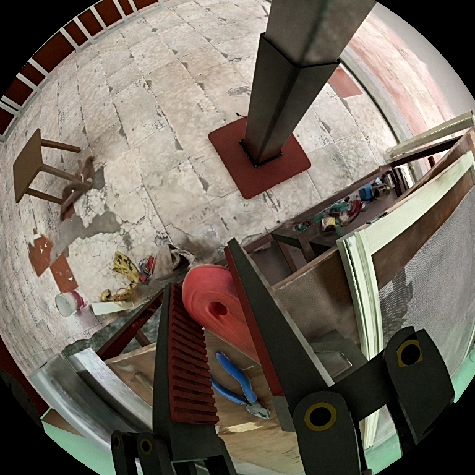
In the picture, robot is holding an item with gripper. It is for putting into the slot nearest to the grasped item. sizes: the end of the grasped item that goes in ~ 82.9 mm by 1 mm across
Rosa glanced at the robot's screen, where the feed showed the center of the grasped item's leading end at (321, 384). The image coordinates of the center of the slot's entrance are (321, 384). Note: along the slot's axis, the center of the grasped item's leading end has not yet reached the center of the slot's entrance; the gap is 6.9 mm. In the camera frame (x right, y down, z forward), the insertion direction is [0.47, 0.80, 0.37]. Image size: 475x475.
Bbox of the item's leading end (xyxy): [290, 365, 351, 399]
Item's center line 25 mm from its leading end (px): (315, 380)
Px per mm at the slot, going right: 0.8
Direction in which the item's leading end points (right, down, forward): [0.57, 0.74, 0.36]
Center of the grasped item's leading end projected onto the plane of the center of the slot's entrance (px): (322, 385)
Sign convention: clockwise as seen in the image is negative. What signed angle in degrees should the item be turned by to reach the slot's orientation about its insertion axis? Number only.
2.2
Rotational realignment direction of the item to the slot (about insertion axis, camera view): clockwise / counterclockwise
counterclockwise
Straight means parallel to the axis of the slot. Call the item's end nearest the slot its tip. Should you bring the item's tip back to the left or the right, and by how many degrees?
The left, 6.7°
